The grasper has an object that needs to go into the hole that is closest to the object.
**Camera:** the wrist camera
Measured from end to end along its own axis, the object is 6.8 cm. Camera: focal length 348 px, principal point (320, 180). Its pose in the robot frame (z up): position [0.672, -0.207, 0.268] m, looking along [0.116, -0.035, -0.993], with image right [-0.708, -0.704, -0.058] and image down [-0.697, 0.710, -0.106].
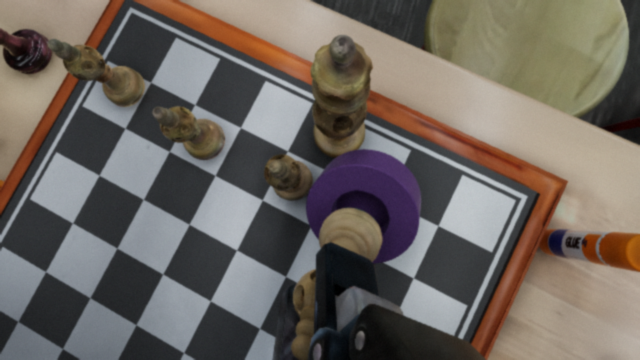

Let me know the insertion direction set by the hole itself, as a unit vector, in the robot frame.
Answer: [0.18, -0.54, -0.83]

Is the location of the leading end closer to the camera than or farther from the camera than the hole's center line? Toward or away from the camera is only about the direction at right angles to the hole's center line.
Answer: closer

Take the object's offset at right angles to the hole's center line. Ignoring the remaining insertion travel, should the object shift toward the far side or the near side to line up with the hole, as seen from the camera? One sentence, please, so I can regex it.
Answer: It should shift toward the far side.

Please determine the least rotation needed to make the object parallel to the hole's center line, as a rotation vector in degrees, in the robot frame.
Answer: [1, 0, 0]
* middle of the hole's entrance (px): (359, 217)
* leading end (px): (352, 233)
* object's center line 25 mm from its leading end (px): (337, 266)
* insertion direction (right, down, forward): [0.30, -0.42, 0.86]
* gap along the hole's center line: 19.8 mm
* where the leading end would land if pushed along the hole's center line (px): (360, 212)
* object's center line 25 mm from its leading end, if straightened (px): (338, 267)
